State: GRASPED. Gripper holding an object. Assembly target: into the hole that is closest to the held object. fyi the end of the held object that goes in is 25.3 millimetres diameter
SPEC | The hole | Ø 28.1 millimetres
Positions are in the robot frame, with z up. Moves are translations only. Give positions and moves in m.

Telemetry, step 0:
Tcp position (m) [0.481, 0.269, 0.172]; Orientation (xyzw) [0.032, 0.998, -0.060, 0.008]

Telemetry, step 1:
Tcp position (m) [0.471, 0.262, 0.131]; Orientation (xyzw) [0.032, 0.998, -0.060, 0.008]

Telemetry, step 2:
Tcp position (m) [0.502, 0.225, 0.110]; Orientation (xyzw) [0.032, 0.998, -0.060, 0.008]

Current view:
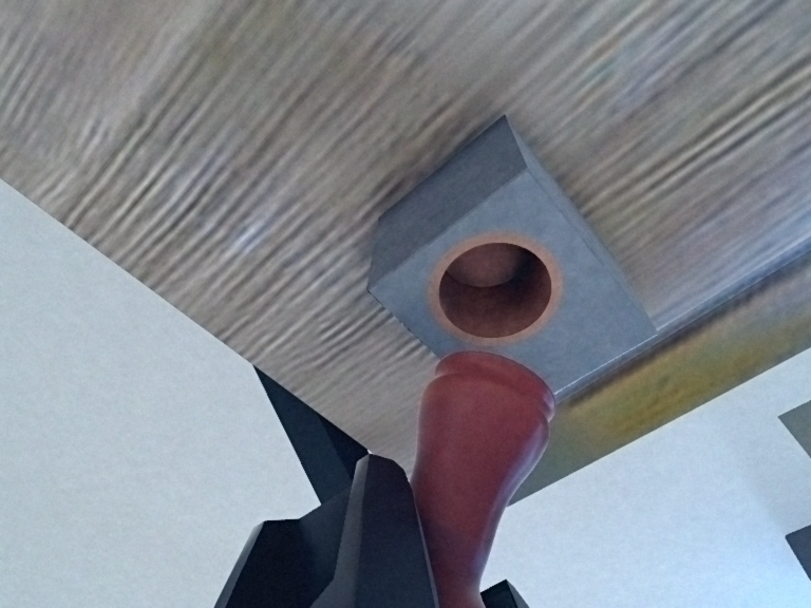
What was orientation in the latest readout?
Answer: [0.032, 0.998, -0.060, 0.008]

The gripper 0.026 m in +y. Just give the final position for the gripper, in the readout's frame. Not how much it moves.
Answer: [0.502, 0.251, 0.110]

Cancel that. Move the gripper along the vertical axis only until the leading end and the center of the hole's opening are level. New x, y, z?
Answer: [0.502, 0.225, 0.074]
